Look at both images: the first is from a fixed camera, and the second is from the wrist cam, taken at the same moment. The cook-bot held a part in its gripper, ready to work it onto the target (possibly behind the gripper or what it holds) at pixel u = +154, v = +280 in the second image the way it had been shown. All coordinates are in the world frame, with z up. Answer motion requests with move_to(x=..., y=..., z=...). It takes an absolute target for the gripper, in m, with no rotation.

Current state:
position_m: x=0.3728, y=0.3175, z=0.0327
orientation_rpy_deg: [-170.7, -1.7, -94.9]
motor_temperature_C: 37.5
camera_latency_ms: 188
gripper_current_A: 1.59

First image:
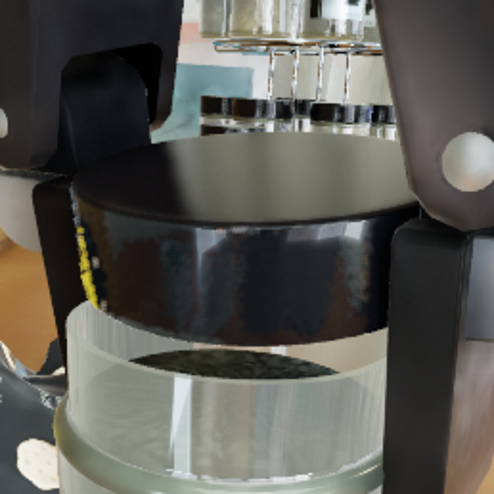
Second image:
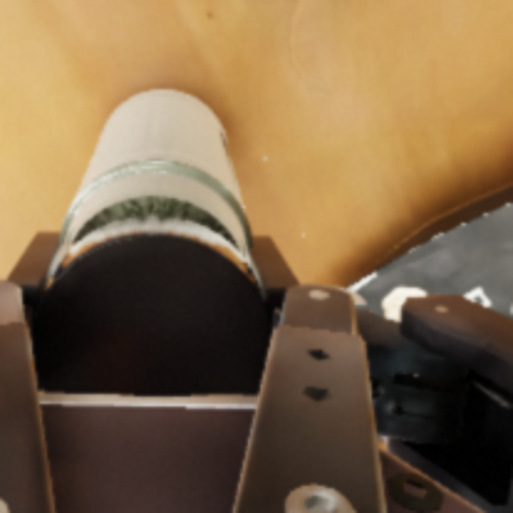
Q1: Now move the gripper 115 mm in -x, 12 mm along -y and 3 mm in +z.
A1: move_to(x=0.2578, y=0.3055, z=0.0357)

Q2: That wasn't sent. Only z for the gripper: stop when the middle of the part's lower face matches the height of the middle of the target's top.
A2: move_to(x=0.3728, y=0.3175, z=0.0273)
